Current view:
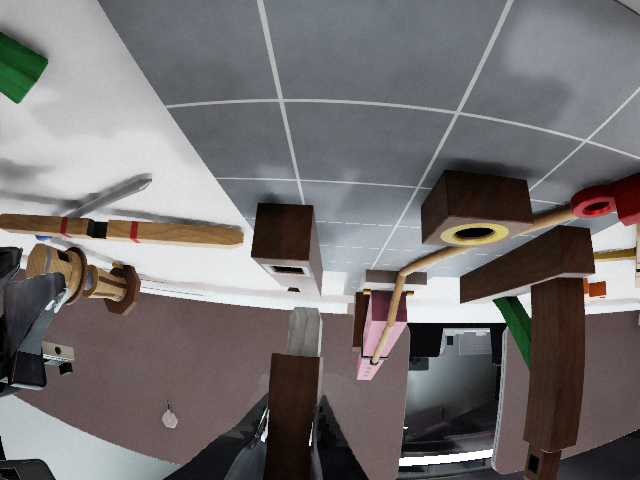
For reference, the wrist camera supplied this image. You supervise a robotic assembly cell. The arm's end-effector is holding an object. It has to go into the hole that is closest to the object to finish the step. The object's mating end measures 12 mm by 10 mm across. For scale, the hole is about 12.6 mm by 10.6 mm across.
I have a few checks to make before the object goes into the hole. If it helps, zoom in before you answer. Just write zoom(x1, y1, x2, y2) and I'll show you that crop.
zoom(230, 220, 450, 440)
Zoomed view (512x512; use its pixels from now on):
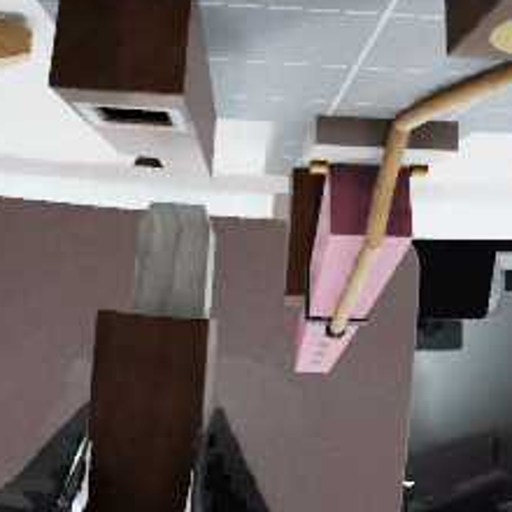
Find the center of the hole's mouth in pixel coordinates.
[132, 117]
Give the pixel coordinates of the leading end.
[180, 207]
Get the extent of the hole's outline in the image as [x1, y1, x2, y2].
[87, 106, 173, 128]
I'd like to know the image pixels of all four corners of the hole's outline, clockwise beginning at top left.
[87, 106], [165, 111], [173, 128], [104, 123]
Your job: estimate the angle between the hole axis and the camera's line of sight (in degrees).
80
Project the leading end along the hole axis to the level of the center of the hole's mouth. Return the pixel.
[187, 120]
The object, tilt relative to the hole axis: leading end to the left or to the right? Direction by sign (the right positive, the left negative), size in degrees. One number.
0
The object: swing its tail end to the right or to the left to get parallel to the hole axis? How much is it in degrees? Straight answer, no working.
0 degrees
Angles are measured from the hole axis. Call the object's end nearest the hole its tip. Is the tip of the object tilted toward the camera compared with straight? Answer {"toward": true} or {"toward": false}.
{"toward": false}
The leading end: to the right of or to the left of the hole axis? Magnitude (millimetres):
8 mm right
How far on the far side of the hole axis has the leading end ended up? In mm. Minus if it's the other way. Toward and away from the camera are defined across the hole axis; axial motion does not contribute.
-2
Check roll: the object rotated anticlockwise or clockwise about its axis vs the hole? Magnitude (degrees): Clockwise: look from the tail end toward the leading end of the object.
2 degrees anticlockwise
